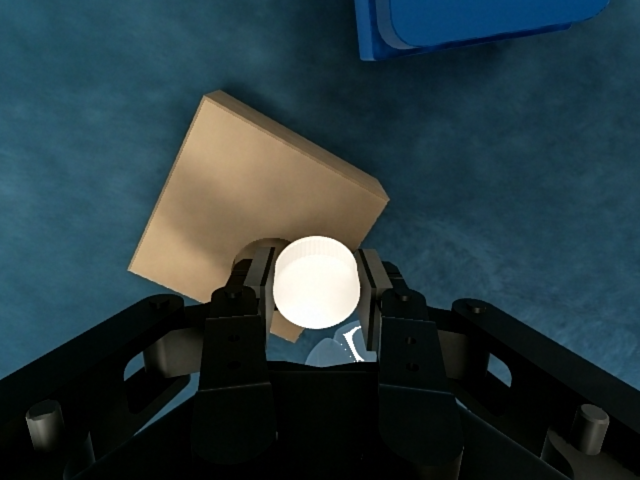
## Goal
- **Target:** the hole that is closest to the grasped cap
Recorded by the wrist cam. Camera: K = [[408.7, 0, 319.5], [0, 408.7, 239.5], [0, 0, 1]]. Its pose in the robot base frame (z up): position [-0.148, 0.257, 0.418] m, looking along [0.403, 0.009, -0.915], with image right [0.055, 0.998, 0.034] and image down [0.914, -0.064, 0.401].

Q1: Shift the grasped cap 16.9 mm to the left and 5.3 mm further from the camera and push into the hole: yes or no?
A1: No. Swing the grasped cap's rear end 2° nearer to the camera, pivoting on its leading end. Then make that move, and slide it straight in.

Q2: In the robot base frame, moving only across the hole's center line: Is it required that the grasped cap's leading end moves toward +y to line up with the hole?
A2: no

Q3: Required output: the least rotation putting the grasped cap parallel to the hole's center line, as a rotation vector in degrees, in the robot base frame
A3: [0, -2, 0]

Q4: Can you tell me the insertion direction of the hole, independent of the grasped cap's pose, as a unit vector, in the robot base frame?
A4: [0.00, 0.00, -1.00]

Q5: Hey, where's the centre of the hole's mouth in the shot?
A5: (272, 275)

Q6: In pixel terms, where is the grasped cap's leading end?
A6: (316, 273)

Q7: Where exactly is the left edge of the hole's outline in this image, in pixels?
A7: (231, 273)

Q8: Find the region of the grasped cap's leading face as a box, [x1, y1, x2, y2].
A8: [274, 235, 357, 307]

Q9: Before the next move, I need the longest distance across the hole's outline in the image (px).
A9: 83 px

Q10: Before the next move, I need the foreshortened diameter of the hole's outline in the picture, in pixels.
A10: 72 px

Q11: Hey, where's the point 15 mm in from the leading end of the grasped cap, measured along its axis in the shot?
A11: (316, 295)

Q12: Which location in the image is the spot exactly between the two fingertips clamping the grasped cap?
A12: (316, 278)

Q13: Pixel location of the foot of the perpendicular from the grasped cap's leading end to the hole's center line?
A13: (271, 283)

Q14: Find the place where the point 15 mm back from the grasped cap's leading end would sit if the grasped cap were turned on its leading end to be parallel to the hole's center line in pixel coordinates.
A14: (317, 293)

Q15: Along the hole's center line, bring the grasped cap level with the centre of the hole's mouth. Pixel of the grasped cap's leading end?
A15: (315, 265)
